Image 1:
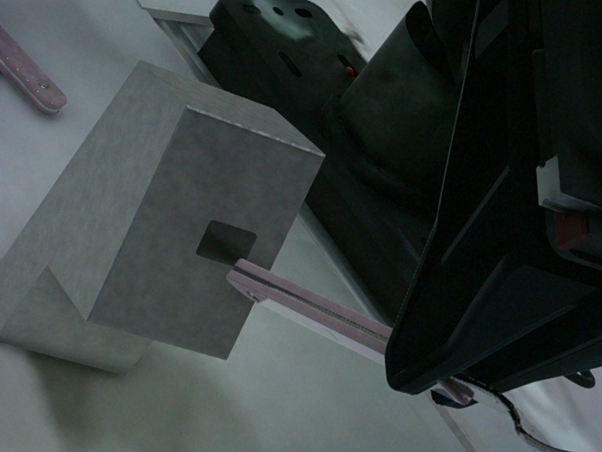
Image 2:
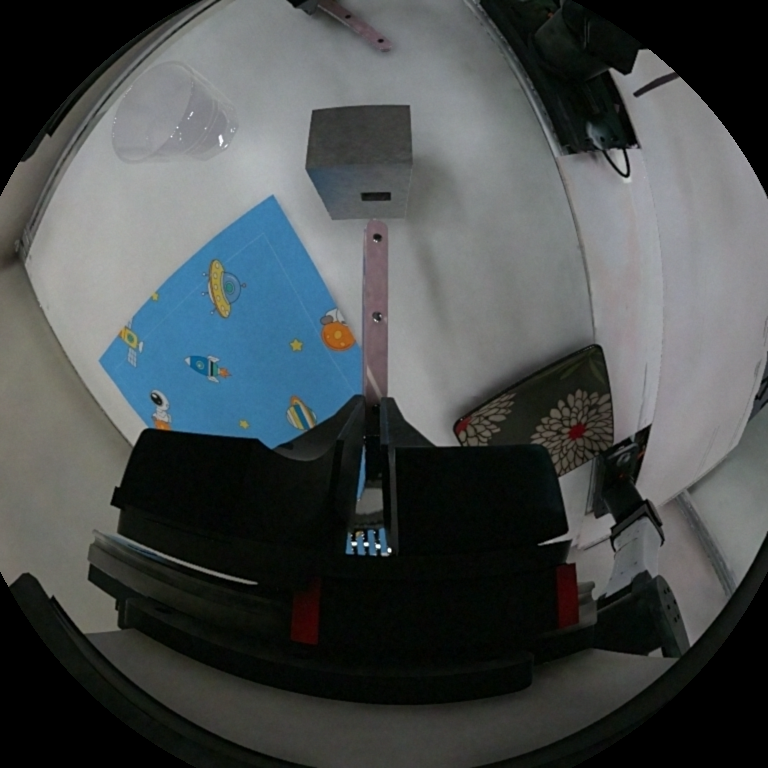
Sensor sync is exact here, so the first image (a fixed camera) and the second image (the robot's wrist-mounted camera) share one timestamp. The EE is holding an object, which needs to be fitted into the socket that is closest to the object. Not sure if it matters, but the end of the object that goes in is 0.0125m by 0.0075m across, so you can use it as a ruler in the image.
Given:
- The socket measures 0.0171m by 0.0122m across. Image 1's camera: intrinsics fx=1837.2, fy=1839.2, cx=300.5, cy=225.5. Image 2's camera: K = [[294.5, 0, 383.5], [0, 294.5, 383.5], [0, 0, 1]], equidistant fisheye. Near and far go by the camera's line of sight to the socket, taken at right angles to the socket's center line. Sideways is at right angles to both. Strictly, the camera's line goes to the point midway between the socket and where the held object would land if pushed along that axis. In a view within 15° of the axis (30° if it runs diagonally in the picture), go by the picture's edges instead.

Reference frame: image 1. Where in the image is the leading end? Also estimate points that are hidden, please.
(240, 276)
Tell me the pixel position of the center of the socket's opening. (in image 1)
(226, 244)
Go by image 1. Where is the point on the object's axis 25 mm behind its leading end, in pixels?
(280, 296)
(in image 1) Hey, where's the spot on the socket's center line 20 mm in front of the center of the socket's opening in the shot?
(251, 271)
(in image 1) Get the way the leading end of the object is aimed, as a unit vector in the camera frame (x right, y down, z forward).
[-0.48, -0.20, 0.85]
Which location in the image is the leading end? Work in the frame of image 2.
(375, 223)
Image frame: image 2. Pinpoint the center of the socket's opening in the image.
(376, 196)
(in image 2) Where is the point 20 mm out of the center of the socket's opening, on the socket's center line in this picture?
(375, 227)
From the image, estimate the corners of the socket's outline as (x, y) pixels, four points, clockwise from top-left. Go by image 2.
(359, 192), (391, 192), (391, 200), (361, 201)
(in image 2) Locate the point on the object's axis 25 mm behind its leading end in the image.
(375, 261)
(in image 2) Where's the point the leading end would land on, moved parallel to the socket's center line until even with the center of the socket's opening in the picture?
(375, 199)
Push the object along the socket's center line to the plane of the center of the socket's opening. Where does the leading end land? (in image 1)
(221, 254)
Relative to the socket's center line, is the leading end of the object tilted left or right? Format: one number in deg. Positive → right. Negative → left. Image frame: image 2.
0.3
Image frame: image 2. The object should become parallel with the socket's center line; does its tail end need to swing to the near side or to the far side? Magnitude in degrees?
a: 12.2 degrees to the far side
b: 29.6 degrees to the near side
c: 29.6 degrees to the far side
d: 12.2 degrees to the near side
a
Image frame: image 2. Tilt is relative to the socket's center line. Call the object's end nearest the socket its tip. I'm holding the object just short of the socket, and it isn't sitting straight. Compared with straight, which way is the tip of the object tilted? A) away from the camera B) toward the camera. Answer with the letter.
A
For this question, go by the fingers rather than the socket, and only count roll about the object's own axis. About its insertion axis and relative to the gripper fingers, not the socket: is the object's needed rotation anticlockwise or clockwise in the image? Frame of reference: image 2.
anticlockwise
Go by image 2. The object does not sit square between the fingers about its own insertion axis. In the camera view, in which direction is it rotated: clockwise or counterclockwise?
Clockwise
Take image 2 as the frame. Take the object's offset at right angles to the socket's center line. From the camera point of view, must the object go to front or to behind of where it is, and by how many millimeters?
To front, 3.6 mm
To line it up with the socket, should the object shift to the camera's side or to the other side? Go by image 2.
the camera's side
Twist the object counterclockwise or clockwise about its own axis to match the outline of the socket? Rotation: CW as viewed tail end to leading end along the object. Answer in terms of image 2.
Counterclockwise
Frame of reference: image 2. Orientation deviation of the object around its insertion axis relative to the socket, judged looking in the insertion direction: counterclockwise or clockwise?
clockwise
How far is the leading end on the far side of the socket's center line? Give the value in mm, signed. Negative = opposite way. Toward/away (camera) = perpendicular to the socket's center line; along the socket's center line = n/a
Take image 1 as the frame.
1.4
